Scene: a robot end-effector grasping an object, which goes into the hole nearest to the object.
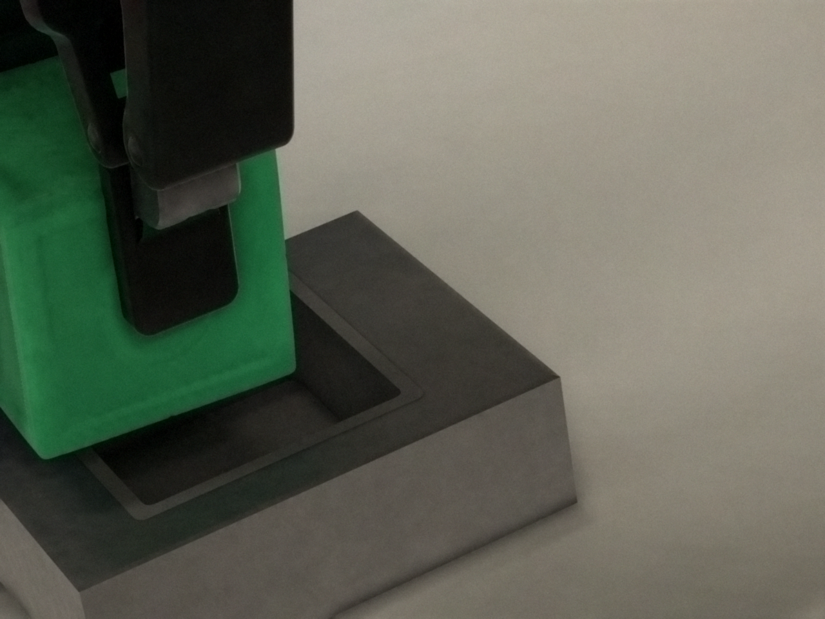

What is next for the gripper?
Swing the object's upper end 4° to the left, pivoting on its bottom. Move the object 17.1 mm to the right and 1.2 mm away from the viewer. Then push it straight in.

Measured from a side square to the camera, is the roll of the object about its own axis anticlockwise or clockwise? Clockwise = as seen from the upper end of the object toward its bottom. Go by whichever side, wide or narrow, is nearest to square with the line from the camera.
anticlockwise

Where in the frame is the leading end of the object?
(117, 354)

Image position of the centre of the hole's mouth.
(213, 385)

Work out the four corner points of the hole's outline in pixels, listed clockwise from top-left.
(28, 378), (274, 275), (405, 393), (145, 507)

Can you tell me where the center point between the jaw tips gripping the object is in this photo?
(117, 263)

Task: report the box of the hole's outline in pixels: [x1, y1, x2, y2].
[28, 275, 405, 507]

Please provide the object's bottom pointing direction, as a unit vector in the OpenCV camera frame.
[0.07, 0.84, 0.54]

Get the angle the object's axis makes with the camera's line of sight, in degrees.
57°

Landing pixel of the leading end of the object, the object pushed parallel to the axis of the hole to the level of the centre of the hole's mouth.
(129, 407)

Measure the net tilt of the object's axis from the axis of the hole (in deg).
4°

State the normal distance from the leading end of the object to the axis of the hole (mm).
17.2 mm
